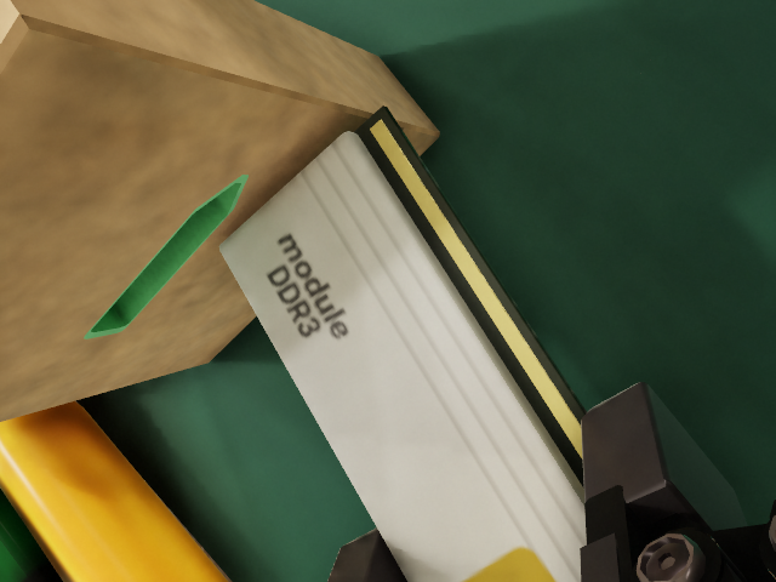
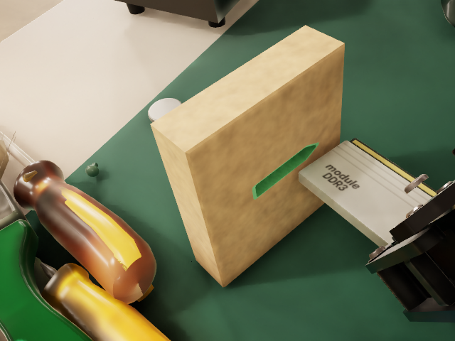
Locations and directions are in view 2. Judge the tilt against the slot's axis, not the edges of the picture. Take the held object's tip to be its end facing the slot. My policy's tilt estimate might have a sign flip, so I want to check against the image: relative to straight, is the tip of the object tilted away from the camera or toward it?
The tip is tilted away from the camera.

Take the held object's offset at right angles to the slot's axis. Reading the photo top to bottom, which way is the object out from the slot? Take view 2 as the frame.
Toward the top

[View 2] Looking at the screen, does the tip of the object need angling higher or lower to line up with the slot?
Lower

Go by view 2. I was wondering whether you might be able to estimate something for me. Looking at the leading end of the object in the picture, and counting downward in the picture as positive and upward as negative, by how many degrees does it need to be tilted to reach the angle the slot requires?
+2.9°

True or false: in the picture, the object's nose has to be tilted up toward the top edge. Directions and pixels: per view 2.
False

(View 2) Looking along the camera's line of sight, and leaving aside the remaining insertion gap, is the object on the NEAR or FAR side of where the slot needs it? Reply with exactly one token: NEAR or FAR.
FAR

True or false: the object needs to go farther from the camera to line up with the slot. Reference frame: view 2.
False

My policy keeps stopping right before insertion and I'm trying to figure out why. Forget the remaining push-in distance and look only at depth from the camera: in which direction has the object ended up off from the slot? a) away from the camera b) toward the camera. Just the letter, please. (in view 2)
a
